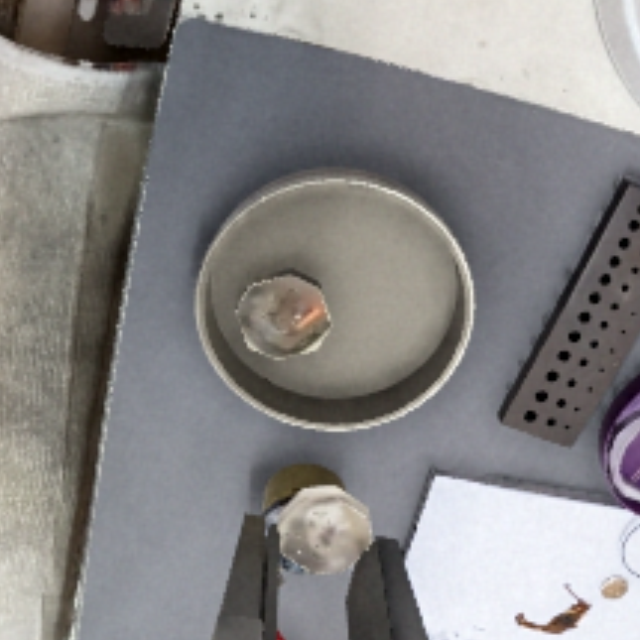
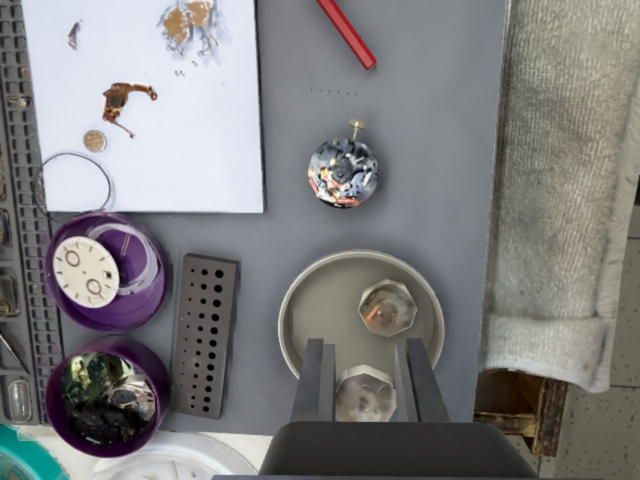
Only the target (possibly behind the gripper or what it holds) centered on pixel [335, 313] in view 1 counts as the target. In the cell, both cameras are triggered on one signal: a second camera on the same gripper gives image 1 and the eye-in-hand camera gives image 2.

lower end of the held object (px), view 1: (324, 524)
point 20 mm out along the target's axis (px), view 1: (336, 353)
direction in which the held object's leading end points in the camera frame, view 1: [0.04, -0.41, 0.91]
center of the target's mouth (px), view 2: (360, 332)
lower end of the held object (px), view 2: (364, 393)
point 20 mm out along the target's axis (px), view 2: (360, 352)
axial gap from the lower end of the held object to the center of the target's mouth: 69 mm
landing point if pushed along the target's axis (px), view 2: (361, 308)
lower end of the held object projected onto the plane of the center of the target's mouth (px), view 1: (323, 350)

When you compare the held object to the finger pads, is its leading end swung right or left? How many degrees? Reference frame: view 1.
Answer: Unclear from this view: somewhere between 27° left and 4° right. I'd look again from closer, or from another side.

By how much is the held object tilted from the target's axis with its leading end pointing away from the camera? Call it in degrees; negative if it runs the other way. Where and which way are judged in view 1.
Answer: +4

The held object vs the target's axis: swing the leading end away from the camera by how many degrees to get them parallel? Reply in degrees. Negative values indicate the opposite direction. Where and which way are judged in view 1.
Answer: -4

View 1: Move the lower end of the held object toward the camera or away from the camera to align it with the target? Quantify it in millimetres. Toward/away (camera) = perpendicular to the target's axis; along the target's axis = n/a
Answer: 10 mm toward

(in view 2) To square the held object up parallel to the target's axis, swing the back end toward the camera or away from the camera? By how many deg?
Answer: 4° toward
